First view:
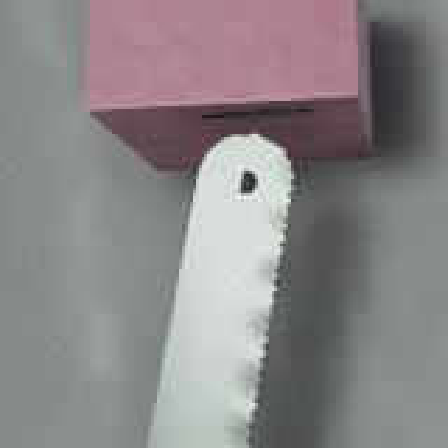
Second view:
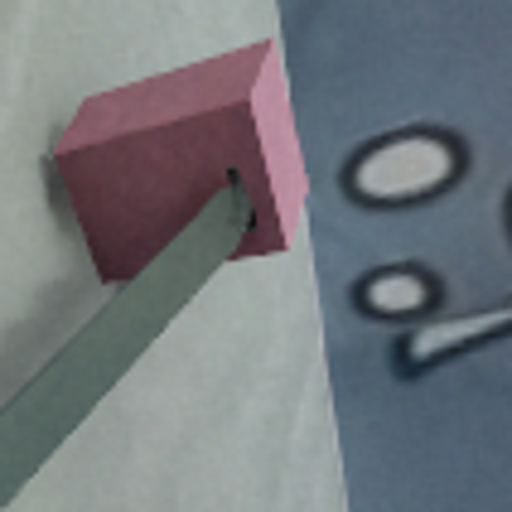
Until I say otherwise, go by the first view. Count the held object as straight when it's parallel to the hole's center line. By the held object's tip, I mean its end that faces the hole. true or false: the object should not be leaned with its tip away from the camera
false
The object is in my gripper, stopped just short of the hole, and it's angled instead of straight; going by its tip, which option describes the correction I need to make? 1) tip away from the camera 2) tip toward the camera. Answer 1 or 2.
1
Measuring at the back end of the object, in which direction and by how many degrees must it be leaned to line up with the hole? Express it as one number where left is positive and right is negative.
-10.2°
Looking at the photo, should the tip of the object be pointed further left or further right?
It should be pointed further left.
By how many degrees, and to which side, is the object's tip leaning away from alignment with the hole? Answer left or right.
10.2 degrees, right
